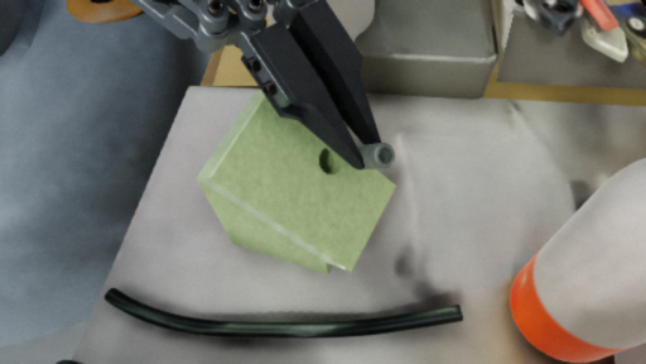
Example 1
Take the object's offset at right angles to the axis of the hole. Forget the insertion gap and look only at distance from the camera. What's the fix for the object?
Move it toward the camera.

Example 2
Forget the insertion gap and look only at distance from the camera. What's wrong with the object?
Too far from the camera.
